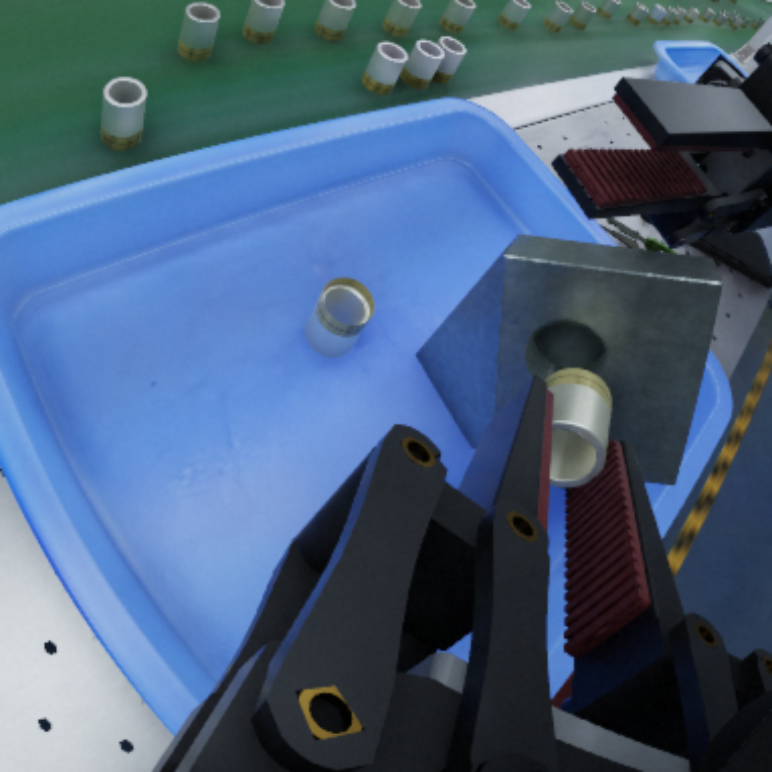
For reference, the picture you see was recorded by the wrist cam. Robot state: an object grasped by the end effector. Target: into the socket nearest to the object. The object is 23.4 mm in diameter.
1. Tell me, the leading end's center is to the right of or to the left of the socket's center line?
Right

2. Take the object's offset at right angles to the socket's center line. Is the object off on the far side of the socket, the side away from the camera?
Yes

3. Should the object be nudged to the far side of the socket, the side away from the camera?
No
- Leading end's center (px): (574, 399)
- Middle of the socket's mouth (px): (565, 357)
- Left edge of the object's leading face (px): (538, 392)
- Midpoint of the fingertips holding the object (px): (559, 444)
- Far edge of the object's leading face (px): (568, 428)
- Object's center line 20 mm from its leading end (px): (567, 435)
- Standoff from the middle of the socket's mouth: 16 mm
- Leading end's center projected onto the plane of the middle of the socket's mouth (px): (579, 375)
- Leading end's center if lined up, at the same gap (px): (559, 380)
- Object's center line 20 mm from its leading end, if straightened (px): (567, 435)
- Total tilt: 1 degree
